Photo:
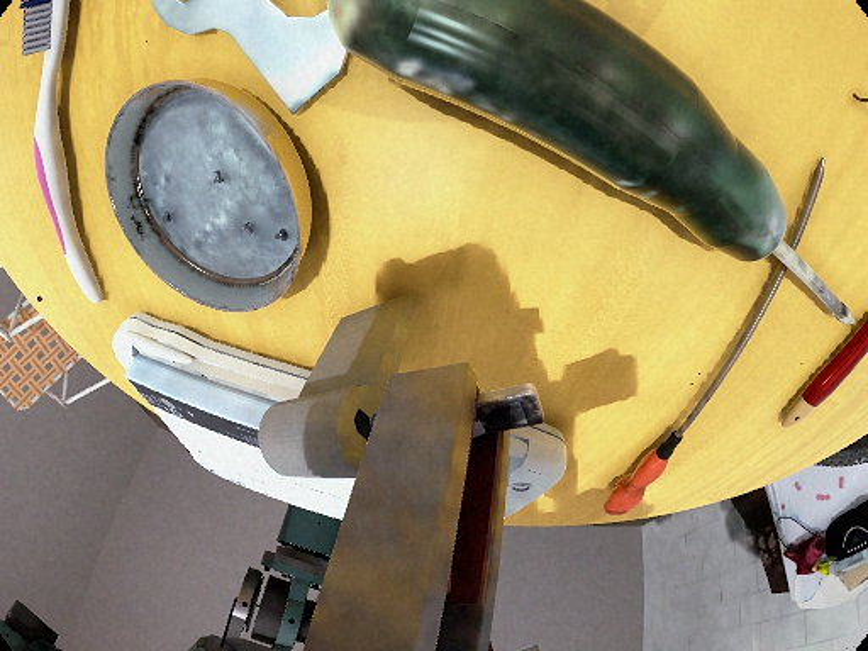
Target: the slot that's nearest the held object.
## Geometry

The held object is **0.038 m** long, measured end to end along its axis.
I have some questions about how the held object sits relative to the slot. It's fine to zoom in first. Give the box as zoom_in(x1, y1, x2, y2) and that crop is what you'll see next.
zoom_in(290, 310, 580, 600)
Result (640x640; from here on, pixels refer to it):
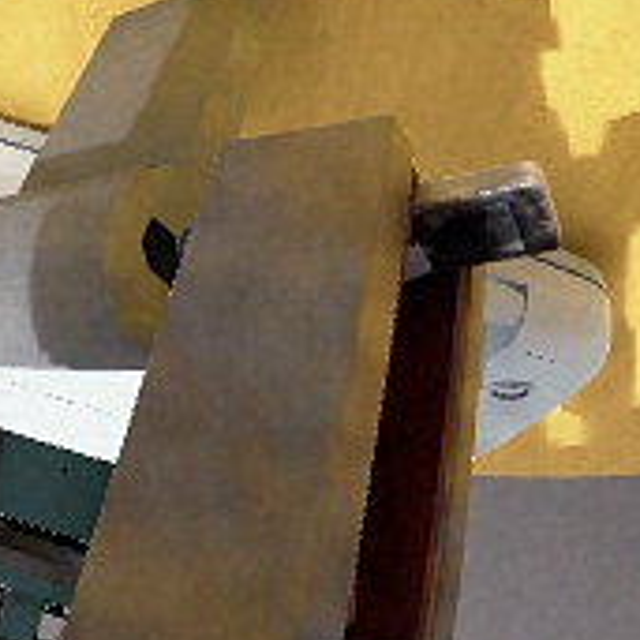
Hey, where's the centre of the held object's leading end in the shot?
(201, 266)
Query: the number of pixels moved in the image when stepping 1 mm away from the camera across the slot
5.5
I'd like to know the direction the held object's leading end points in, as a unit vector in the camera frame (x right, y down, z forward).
[-0.90, 0.25, 0.37]
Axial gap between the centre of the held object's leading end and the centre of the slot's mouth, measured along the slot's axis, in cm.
0.67 cm
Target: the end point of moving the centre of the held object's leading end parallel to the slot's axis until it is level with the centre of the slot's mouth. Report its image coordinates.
(154, 272)
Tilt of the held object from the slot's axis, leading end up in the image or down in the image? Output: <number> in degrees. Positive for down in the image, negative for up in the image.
0.3
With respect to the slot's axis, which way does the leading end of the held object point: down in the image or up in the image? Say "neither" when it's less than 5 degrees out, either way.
neither
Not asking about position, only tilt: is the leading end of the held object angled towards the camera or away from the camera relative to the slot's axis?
Towards
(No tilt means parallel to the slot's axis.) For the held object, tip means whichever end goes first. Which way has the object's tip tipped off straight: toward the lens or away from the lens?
Toward the lens, by 5.1°.
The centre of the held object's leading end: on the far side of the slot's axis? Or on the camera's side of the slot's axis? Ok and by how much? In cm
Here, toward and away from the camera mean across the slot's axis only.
Camera's side, 0.43 cm
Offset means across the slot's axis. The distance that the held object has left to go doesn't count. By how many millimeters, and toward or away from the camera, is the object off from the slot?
4.3 mm toward the camera.
